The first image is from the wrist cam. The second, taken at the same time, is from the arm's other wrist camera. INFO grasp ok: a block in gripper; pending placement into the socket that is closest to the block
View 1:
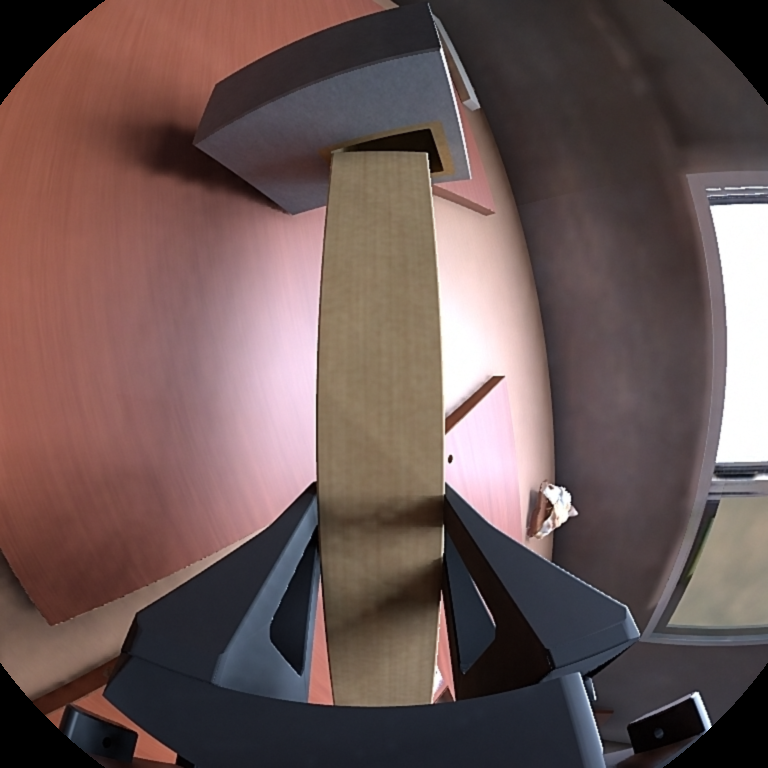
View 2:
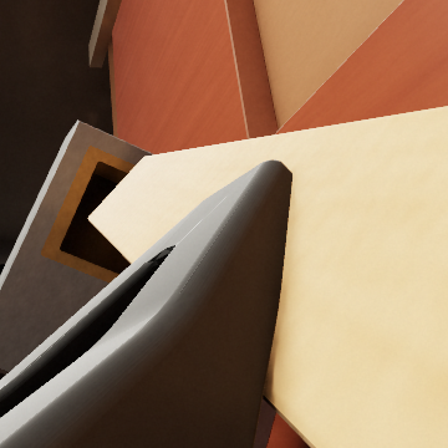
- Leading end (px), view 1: (379, 171)
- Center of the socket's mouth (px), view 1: (389, 159)
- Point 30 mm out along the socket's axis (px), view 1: (391, 216)
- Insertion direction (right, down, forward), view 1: [-0.02, -1.00, 0.02]
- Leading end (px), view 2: (159, 227)
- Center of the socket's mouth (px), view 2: (137, 228)
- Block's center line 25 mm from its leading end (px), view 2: (174, 234)
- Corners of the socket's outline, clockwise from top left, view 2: (98, 160), (210, 209), (178, 298), (58, 249)
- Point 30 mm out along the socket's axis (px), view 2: (159, 228)
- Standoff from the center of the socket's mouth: 3.6 mm
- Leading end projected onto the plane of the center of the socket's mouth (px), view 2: (156, 227)
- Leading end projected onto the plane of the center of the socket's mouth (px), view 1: (379, 165)
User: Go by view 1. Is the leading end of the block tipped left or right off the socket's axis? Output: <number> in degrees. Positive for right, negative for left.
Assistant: +1
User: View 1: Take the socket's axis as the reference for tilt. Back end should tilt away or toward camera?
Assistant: away
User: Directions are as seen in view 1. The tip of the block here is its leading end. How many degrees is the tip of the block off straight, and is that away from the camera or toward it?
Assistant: 6°, away from the camera
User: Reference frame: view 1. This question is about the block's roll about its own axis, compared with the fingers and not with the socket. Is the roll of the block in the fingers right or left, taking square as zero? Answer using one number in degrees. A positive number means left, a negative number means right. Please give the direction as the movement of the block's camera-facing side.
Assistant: +1
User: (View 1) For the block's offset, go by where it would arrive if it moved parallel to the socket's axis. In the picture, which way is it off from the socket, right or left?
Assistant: left
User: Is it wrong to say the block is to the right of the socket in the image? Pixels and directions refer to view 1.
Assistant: Yes
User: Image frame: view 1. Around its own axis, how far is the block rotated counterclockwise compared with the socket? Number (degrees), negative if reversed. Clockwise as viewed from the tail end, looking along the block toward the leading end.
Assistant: -20
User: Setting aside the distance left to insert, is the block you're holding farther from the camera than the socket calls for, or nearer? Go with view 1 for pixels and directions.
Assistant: Farther
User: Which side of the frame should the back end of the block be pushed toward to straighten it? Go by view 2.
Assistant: Right
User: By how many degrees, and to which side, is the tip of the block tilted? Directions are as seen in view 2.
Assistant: 3° to the right
